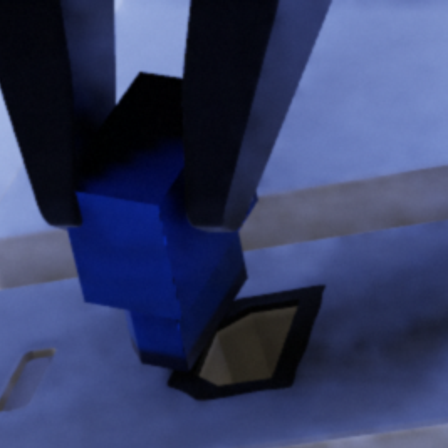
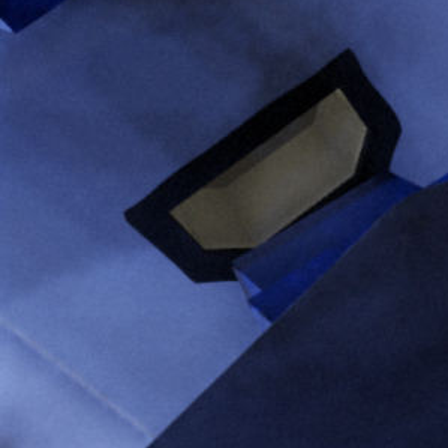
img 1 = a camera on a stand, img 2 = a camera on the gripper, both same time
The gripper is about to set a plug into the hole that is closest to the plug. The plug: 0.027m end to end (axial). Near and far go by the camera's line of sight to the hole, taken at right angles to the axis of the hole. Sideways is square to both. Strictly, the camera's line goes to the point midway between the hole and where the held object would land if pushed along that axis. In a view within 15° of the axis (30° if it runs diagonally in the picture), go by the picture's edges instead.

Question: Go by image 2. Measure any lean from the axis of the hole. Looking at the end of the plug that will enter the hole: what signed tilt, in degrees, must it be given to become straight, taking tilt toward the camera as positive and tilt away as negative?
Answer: 11°
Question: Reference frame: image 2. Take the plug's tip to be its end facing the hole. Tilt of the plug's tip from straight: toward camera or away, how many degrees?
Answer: Away, 11°
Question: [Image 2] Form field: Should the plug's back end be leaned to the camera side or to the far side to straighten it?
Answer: The back end should be leaned 11° to the far side.
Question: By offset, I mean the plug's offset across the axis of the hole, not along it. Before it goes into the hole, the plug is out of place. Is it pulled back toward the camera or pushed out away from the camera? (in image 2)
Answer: Pushed out
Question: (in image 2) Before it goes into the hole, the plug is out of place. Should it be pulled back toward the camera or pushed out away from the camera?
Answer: Pulled back
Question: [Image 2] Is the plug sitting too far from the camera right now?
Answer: Yes
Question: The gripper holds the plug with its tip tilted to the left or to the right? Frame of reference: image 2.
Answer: The tip is tilted to the left.
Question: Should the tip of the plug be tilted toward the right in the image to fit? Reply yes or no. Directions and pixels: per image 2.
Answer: yes
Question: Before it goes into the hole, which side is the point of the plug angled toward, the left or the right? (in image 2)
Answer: It's angled toward the left.
